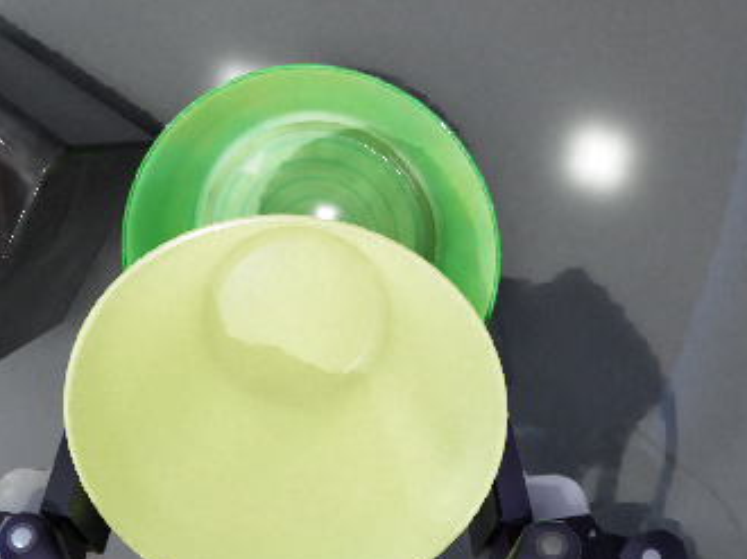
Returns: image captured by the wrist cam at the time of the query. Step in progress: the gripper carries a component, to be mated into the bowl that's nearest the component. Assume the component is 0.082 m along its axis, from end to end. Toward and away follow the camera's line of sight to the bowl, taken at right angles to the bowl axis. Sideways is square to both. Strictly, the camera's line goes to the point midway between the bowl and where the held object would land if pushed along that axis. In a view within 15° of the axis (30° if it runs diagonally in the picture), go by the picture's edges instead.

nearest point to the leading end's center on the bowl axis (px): (302, 264)

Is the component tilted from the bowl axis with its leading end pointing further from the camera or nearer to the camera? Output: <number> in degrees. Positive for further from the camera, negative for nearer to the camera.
4.8
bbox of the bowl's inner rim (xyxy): [127, 68, 495, 431]
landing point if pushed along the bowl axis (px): (297, 311)
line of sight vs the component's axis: 15.6 deg
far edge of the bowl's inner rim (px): (222, 408)
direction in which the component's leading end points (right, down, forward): [0.04, -0.06, 1.00]

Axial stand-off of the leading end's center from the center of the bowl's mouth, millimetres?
Hard to tell when looking along the axis: probably 0 to 11 mm. A side view would settle it.
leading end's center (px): (295, 315)
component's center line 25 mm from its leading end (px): (292, 341)

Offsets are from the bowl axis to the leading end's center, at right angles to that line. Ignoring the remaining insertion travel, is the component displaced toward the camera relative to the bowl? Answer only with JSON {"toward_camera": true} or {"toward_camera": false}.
{"toward_camera": false}

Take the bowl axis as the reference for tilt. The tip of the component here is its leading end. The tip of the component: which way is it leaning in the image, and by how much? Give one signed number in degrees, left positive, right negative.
5.2°

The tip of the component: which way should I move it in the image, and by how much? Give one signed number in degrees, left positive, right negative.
-5.2°
